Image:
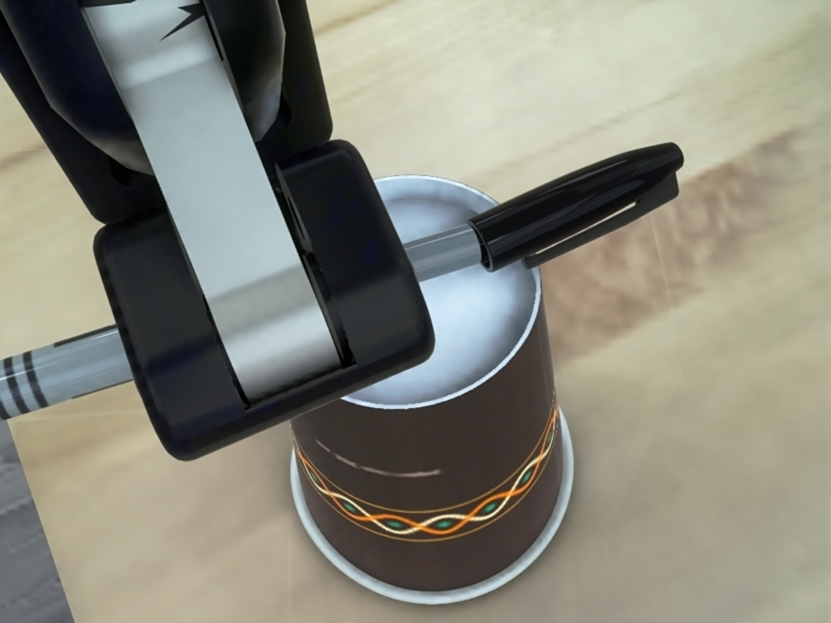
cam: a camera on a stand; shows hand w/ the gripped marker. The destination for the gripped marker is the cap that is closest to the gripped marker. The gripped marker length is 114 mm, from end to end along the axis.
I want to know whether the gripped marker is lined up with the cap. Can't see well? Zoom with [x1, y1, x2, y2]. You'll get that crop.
[400, 190, 510, 300]
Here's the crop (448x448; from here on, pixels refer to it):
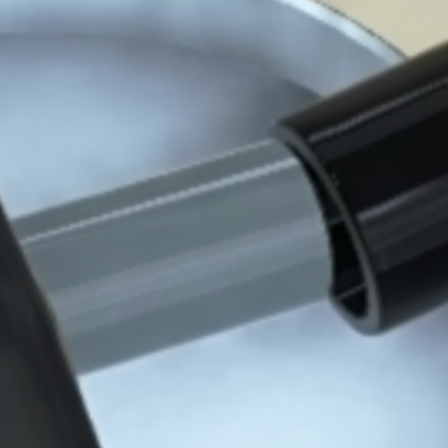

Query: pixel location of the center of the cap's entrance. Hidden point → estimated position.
[322, 231]

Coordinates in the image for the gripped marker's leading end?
[295, 221]

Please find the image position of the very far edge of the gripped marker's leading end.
[270, 232]

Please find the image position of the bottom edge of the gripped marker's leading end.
[321, 303]

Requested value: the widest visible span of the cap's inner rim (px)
193

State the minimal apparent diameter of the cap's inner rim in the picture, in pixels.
50

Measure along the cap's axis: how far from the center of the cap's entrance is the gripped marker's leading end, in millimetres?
1.9 mm

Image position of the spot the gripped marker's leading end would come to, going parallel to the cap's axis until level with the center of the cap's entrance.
[327, 206]

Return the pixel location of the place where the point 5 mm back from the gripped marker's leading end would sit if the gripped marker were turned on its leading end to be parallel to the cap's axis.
[210, 261]

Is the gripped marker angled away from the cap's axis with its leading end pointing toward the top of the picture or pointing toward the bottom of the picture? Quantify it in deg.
7° down

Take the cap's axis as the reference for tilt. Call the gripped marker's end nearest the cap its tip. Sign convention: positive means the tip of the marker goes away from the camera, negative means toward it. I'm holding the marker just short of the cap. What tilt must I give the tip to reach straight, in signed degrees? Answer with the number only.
-4

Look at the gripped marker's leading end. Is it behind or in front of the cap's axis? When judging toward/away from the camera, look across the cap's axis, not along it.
In front

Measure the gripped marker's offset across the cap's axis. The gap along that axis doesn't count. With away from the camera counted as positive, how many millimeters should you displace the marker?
3.0 mm

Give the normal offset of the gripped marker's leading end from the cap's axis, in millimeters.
3.2
